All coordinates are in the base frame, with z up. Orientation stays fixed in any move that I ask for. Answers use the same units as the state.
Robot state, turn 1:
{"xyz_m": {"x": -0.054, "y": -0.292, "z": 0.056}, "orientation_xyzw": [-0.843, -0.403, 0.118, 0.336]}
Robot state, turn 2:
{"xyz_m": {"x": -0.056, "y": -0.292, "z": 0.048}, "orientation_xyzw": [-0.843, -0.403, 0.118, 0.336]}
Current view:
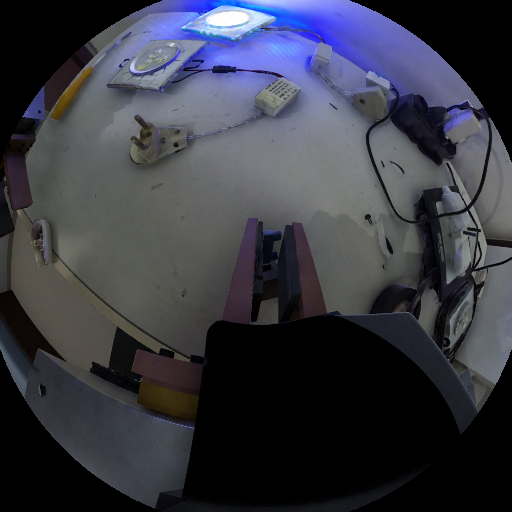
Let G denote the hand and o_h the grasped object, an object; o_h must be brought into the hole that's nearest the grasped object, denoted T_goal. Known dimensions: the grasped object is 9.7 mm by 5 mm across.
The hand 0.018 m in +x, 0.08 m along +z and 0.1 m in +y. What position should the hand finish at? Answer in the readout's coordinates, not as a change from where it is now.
{"x": -0.038, "y": -0.192, "z": 0.128}

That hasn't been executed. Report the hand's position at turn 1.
{"x": -0.054, "y": -0.292, "z": 0.056}
